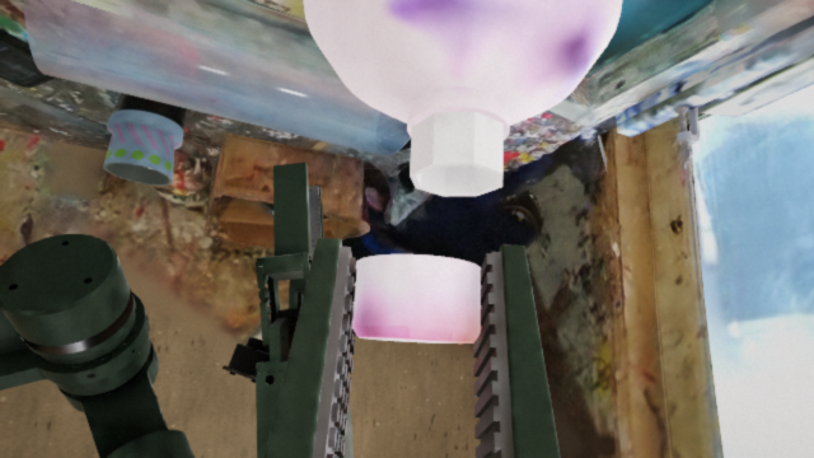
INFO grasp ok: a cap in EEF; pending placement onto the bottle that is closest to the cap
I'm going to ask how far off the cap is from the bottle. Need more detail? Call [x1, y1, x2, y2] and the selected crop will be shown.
[280, 150, 550, 420]
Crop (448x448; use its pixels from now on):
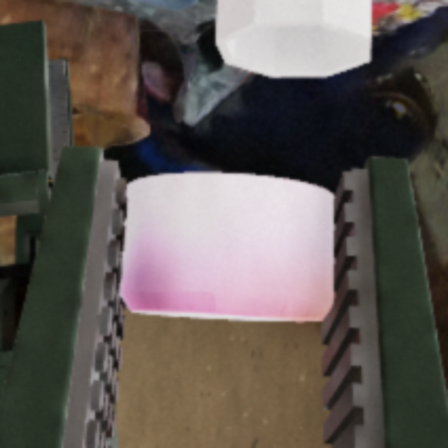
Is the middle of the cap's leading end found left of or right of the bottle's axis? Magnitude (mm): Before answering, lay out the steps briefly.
Leading end at (230, 194), bottle at (293, 51)
Gap along the axis ≈ 20.7 mm
Pushed straight on, it lands at (237, 48)
Its miss has a component of 56.7 px left
Scale that way ≈ 7.15 px/mm
Offset = 56.7 / 7.15 = 7.9 mm
Answer: Left, 7.9 mm
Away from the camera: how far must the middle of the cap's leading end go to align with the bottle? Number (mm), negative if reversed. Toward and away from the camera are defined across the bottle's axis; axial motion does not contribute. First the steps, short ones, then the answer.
Leading end at (230, 194), bottle at (293, 51)
Gap along the axis ≈ 20.7 mm
Pushed straight on, it lands at (237, 48)
Its miss has a component of 1.4 px toward the camera
Scale that way ≈ 2.6 px/mm
Offset = 1.4 / 2.6 = 0.5 mm
Answer: 0.5
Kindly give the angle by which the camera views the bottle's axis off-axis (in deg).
69°
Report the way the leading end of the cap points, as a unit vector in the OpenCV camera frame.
[0.05, -0.96, 0.26]
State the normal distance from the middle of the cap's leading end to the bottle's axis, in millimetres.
8.0 mm
